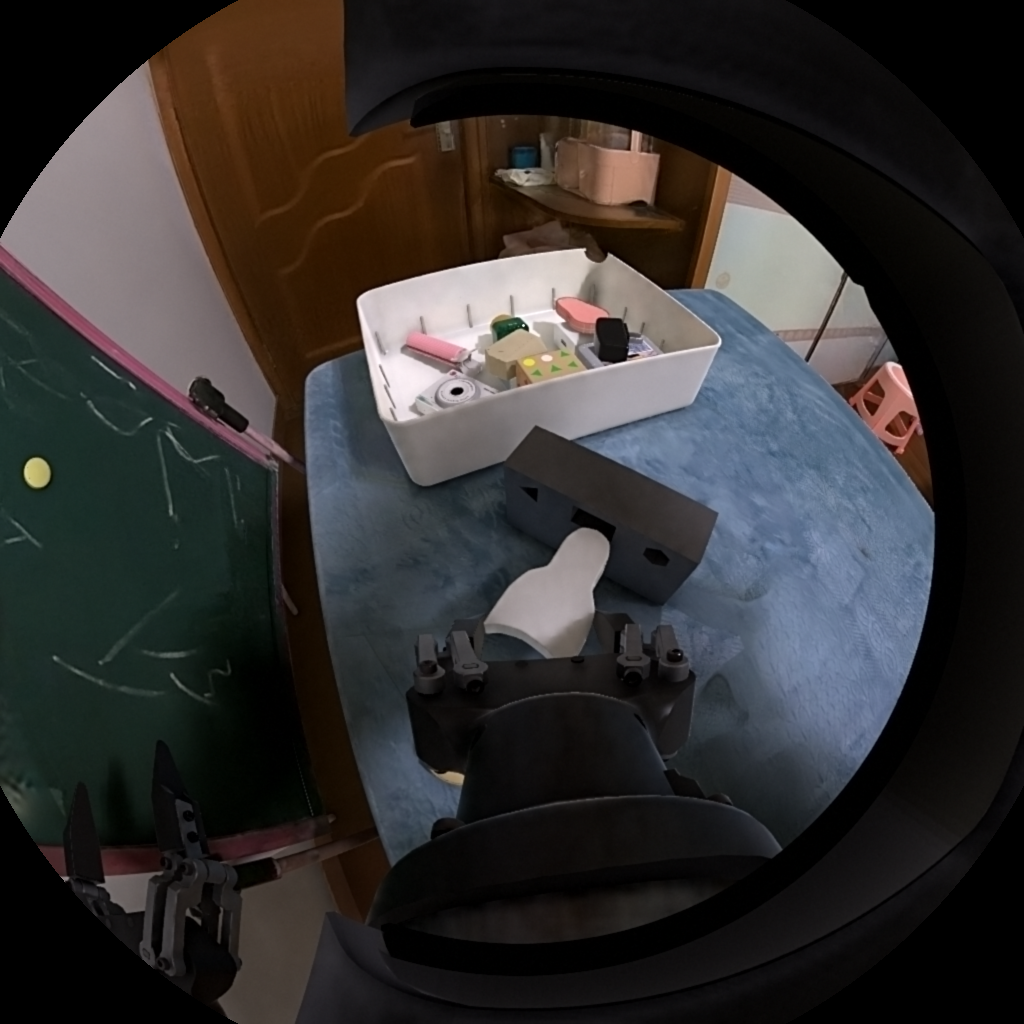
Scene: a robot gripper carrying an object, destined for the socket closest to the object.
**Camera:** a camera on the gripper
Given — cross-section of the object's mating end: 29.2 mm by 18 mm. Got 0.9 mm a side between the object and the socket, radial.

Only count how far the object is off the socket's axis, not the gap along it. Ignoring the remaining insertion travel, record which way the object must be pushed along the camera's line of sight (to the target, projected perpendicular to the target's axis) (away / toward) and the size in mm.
Toward, 2.5 mm

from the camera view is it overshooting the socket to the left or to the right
to the right
